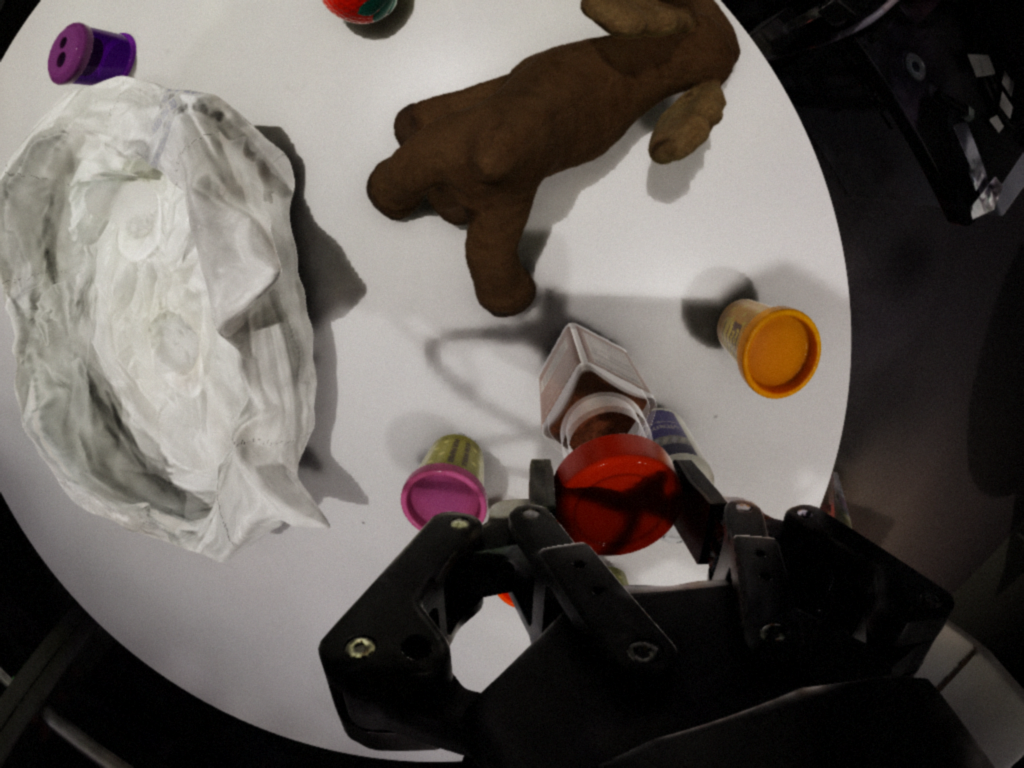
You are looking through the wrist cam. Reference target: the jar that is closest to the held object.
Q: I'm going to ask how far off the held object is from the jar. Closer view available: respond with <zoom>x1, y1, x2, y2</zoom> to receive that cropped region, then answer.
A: <zoom>510, 350, 720, 560</zoom>
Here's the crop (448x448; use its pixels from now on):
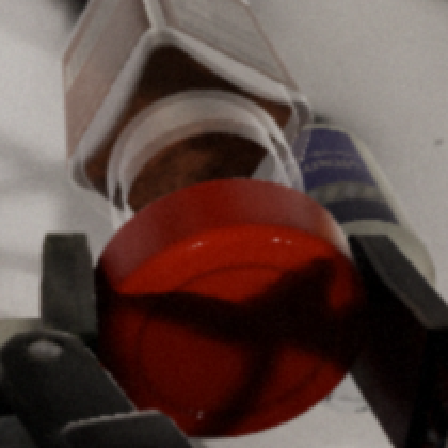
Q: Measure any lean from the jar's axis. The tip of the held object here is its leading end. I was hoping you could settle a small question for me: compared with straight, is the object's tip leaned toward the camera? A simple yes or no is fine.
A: Yes
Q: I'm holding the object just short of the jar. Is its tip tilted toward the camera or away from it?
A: Toward the camera.
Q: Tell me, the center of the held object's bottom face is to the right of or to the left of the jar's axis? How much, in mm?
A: 1.8 mm left
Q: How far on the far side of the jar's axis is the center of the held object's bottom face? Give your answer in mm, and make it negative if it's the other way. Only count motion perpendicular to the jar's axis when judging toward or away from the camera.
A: -3.3
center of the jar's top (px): (209, 210)
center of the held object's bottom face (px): (221, 290)
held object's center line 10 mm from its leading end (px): (231, 329)
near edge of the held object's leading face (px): (191, 183)
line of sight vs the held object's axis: 40°
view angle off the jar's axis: 31°
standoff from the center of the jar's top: 31.9 mm
